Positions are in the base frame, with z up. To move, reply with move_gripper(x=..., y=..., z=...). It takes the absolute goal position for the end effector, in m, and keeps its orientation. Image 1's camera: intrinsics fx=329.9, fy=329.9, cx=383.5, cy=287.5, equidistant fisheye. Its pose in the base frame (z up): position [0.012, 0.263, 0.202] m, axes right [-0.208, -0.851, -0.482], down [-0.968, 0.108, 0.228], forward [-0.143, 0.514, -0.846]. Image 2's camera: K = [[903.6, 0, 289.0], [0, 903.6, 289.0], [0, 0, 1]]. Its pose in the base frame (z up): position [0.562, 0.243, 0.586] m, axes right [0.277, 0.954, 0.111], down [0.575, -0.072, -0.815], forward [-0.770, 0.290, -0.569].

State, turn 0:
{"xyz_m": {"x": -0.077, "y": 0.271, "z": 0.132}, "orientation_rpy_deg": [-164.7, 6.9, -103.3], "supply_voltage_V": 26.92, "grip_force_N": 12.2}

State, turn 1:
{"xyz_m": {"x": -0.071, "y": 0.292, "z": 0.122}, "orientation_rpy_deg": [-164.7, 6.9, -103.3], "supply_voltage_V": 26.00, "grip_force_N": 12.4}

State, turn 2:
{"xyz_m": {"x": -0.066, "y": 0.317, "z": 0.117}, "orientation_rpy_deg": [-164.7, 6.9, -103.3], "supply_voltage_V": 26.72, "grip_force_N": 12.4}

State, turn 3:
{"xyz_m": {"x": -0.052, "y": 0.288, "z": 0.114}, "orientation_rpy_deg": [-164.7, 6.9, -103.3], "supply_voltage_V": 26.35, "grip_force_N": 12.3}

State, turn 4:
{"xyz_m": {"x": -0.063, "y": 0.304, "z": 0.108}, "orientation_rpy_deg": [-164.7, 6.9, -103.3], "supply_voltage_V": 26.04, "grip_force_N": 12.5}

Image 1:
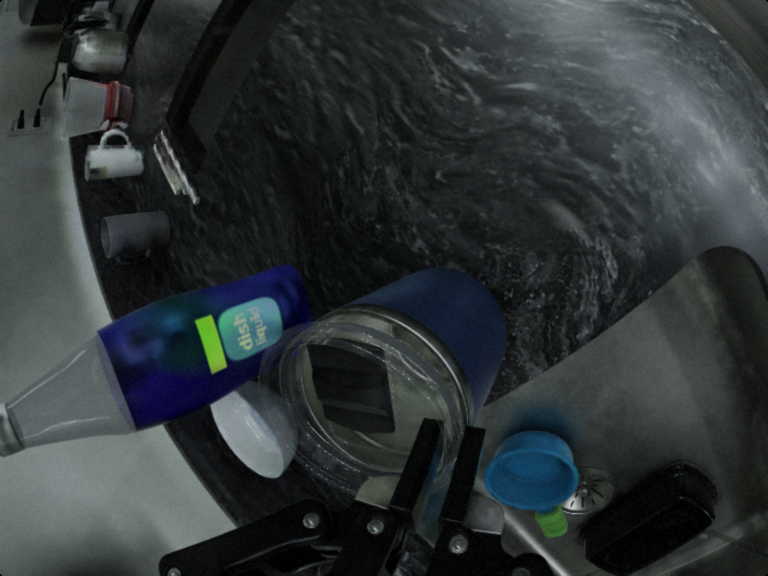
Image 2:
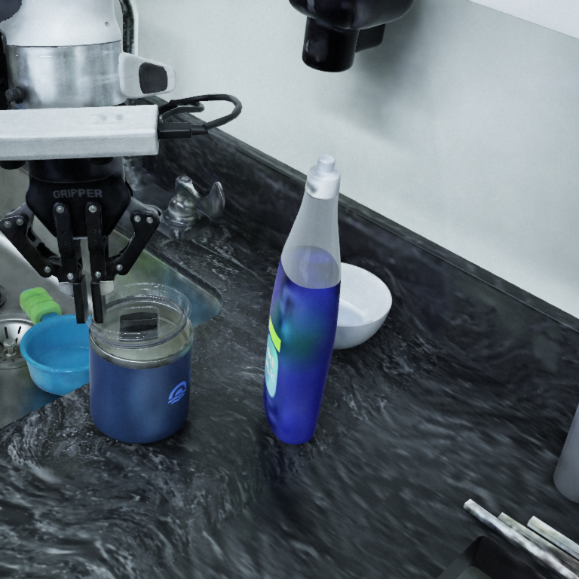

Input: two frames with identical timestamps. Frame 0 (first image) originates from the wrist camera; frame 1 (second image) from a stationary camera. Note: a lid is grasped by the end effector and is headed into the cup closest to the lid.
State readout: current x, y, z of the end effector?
{"x": -0.063, "y": 0.304, "z": 0.108}

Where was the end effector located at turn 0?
{"x": -0.077, "y": 0.271, "z": 0.132}
